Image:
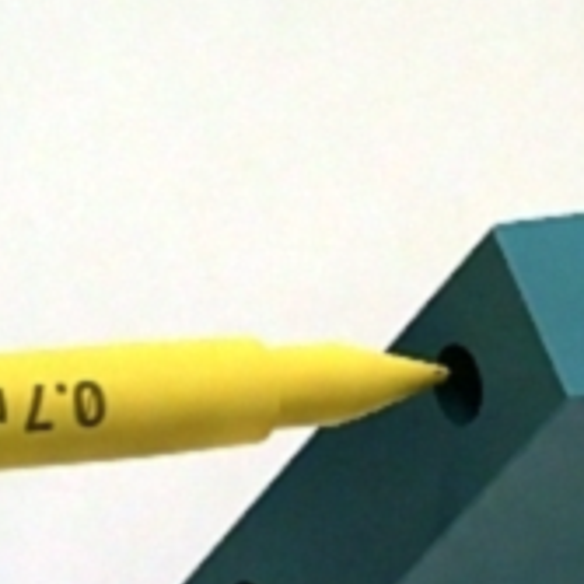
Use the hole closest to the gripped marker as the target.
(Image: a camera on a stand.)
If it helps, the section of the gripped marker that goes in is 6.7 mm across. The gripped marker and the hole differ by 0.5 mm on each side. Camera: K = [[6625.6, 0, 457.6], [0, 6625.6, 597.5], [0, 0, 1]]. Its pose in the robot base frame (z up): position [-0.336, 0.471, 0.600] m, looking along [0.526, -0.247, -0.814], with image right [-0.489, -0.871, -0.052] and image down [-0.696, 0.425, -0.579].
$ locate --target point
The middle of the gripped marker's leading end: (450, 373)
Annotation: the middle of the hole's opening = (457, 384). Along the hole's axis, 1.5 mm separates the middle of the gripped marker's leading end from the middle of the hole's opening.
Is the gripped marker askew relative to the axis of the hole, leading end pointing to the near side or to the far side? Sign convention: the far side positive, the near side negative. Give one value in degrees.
-1

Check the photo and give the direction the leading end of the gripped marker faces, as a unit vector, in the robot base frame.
[-0.05, -0.90, -0.44]
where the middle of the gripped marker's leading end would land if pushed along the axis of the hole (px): (462, 371)
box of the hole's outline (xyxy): [433, 344, 482, 425]
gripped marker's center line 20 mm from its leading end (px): (269, 388)

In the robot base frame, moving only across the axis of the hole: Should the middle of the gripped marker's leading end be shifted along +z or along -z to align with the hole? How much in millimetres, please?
1.5 mm -z

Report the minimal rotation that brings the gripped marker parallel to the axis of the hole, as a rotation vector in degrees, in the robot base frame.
[-1, -1, 3]
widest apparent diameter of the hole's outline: 83 px
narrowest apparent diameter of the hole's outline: 48 px
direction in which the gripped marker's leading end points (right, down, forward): [0.83, -0.09, 0.55]

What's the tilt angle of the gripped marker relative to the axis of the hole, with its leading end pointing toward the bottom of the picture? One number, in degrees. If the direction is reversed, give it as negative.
3

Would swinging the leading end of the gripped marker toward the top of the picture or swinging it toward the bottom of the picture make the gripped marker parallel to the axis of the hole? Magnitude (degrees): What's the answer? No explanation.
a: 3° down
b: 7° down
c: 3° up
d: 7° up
c
